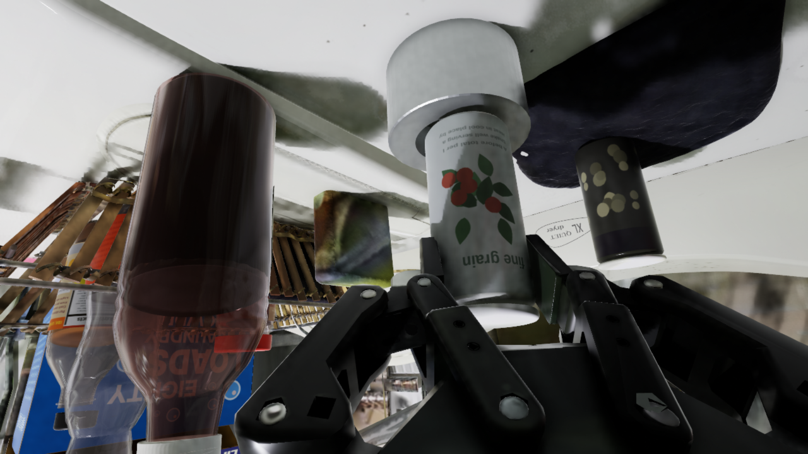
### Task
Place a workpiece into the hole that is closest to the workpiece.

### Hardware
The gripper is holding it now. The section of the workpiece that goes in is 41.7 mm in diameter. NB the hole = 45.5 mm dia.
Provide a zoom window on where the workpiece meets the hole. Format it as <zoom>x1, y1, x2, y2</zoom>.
<zoom>240, 0, 620, 380</zoom>
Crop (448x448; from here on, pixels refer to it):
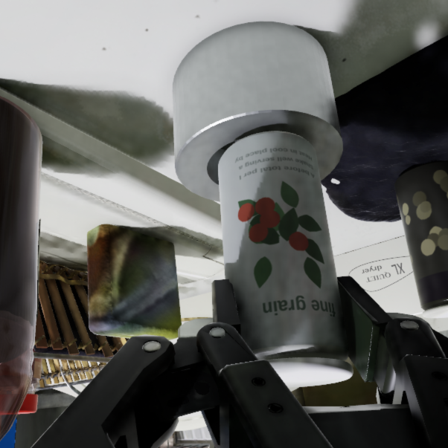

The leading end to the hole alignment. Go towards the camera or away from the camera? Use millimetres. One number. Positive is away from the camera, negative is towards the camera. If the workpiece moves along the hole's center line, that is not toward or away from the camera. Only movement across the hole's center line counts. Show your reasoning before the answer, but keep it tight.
Leading end at (266, 160), hole at (257, 165)
Gap along the axis ≈ 3.6 mm
Pushed straight in, it lands at (265, 153)
Its miss has a component of 11.0 px towards the camera
Scale that way ≈ 1.24 px/mm
Offset = 11.0 / 1.24 = 8.9 mm
Answer: 8.9

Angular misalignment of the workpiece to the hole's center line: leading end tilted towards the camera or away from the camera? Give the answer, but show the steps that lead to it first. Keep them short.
Leading end at (266, 160)
50 mm back along its center line: (276, 269)
If it were straight, that would be at (278, 271)
The difference has a component of 2.2 px towards the camera
At about 0.81 px/mm, that's 2.2 / 0.81 = 2.7 mm
Its rear end leans asin(2.7 / 50) = 3° that way, so its leading end points away from the camera
Answer: away

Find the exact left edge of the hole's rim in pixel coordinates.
(207, 173)

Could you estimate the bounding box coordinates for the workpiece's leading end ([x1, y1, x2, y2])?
[219, 129, 314, 186]

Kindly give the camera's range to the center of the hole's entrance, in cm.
20.7 cm

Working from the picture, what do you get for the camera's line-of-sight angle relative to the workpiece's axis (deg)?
55°

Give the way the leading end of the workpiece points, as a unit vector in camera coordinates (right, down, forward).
[-0.02, -0.92, 0.38]
